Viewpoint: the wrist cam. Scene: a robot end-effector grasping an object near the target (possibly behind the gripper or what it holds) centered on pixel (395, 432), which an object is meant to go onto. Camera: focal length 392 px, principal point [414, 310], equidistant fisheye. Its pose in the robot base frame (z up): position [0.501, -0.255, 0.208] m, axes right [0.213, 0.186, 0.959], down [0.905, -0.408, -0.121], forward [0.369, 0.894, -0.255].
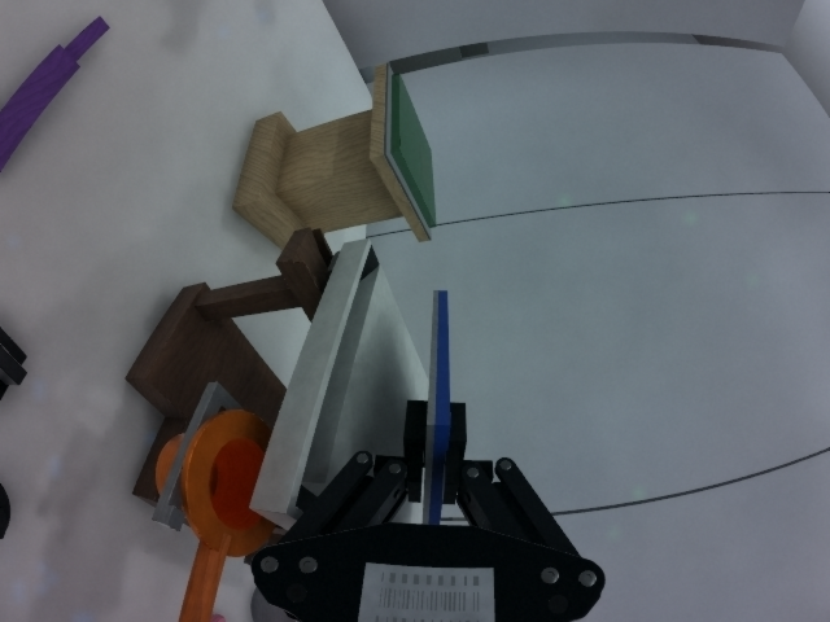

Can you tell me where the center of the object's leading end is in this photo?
[427, 433]
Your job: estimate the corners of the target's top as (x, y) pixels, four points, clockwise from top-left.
[370, 236], [436, 398], [419, 584], [286, 515]
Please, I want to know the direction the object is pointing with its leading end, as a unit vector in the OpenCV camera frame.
[-1.00, -0.04, 0.05]
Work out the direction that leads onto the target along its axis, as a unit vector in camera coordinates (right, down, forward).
[-0.96, 0.12, 0.26]
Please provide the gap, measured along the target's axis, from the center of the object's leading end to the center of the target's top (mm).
20.2 mm
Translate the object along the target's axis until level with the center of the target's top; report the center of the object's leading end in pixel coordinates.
[386, 434]
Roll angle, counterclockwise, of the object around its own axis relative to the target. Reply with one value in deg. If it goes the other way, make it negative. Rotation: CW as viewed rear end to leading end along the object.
-16
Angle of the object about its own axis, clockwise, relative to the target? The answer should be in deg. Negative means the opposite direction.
+16
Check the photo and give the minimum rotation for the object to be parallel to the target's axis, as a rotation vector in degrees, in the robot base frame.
[7, -13, 0]
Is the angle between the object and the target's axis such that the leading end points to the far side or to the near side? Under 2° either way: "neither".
Near side
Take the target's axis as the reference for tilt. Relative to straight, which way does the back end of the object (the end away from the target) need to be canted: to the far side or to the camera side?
Camera side
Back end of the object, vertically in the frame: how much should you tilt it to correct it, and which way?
5°, up
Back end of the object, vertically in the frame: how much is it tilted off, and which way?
5°, down
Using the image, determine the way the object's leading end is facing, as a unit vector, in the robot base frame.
[-0.23, -0.12, -0.97]
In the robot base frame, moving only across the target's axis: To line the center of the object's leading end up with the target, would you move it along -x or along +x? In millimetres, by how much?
+x, 7.3 mm
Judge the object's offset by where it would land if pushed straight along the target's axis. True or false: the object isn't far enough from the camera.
True
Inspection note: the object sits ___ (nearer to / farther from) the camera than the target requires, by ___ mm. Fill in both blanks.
Nearer to, 12.4 mm
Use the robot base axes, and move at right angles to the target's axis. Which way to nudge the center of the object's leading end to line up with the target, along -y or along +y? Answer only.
+y
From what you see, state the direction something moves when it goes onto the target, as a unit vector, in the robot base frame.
[0.00, 0.00, -1.00]
